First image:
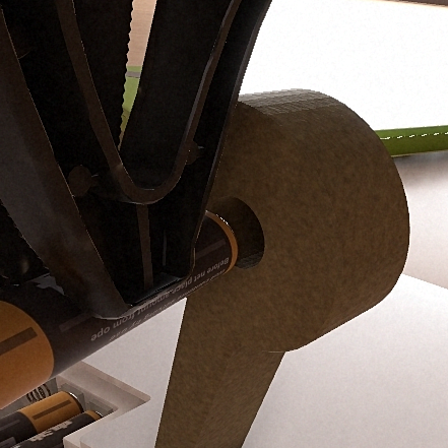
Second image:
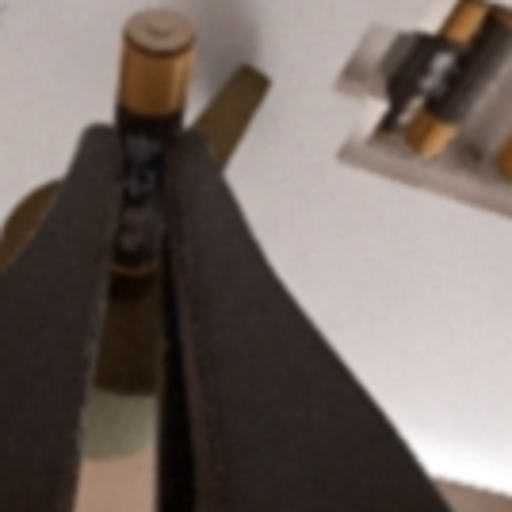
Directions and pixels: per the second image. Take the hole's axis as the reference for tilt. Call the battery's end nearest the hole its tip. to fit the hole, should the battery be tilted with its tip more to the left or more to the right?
left
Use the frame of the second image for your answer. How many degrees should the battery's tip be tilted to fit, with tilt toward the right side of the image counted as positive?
-13.9°
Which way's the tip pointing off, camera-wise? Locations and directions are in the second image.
Away from the camera.
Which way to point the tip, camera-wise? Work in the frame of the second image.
Toward the camera.
